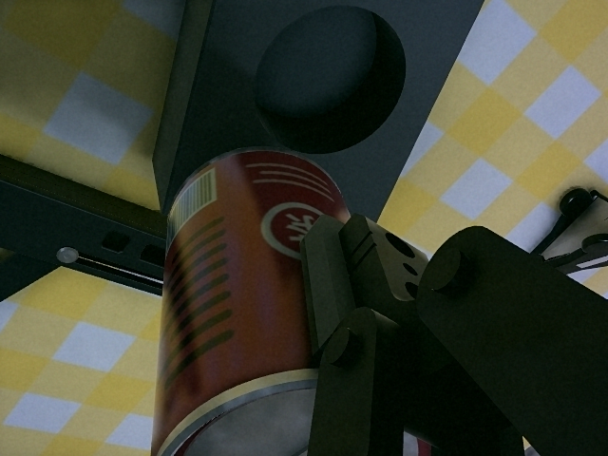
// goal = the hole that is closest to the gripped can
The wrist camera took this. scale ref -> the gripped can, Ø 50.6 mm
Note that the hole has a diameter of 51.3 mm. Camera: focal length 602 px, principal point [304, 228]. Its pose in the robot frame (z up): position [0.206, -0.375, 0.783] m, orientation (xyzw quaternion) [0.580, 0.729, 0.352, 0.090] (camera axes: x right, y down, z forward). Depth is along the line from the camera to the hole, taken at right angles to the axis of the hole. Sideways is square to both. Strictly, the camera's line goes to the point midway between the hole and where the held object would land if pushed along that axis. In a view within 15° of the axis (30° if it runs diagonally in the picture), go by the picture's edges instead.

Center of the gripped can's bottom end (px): [258, 225]
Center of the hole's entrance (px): [331, 85]
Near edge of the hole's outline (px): [302, 15]
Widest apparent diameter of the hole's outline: 163 px
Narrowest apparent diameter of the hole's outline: 137 px
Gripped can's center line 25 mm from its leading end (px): [267, 276]
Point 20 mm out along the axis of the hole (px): [352, 115]
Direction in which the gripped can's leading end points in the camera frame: [-0.15, -0.52, 0.84]
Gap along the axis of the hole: 37.8 mm

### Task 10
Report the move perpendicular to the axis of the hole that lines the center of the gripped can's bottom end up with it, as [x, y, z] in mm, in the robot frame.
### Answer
[-30.3, 25.3, 0.0]

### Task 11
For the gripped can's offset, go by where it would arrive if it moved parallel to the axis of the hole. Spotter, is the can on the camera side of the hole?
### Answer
No

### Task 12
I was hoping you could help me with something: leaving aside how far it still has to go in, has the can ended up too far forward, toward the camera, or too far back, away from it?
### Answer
back

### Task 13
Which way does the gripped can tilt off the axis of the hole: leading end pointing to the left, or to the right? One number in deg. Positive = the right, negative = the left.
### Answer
3.5

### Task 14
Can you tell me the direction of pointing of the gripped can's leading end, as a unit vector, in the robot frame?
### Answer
[0.09, 0.16, -0.98]

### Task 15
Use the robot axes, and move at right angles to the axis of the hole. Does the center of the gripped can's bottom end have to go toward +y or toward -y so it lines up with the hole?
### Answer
+y

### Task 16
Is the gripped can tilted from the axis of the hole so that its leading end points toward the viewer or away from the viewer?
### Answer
Away

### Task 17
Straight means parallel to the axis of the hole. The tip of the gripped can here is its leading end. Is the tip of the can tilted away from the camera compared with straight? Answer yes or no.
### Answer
yes

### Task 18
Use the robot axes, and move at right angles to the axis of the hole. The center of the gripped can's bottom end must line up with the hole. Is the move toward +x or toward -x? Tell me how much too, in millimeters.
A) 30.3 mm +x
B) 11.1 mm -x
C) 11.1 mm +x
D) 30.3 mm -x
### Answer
D
